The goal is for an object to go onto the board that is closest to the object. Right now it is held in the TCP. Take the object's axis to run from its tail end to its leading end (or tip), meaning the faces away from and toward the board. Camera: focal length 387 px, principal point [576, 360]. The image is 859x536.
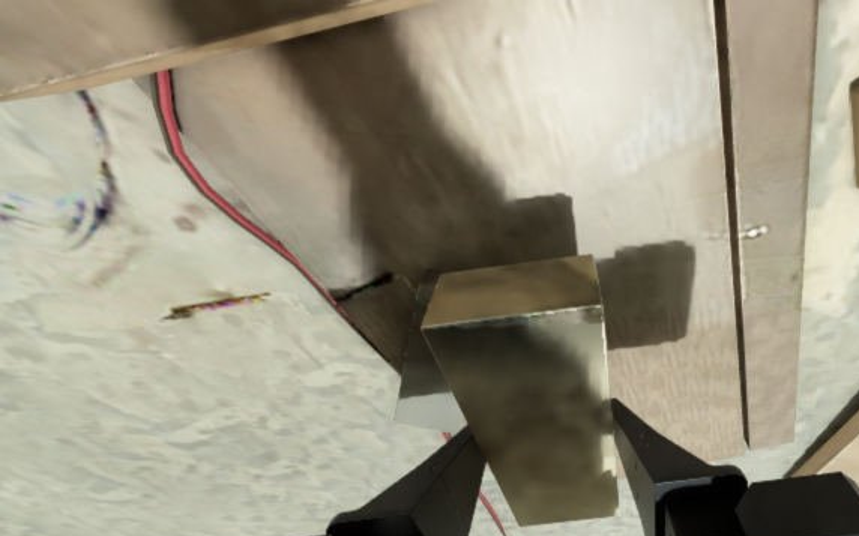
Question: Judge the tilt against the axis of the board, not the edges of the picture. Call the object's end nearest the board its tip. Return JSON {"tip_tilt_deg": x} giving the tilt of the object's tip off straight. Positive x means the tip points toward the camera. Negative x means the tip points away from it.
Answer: {"tip_tilt_deg": 1.7}

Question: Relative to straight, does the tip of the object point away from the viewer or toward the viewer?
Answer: toward

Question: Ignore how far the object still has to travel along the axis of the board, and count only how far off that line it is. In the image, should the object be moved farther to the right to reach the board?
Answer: Yes

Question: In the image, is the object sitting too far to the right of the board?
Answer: No

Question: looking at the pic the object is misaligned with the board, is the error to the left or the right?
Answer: to the left

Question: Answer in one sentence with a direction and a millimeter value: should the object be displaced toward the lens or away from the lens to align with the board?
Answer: It should be displaced 10 mm away from the lens.

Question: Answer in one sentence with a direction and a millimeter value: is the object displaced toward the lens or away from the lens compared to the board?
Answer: It is displaced 10 mm toward the lens.

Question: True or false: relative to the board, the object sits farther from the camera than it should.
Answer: False
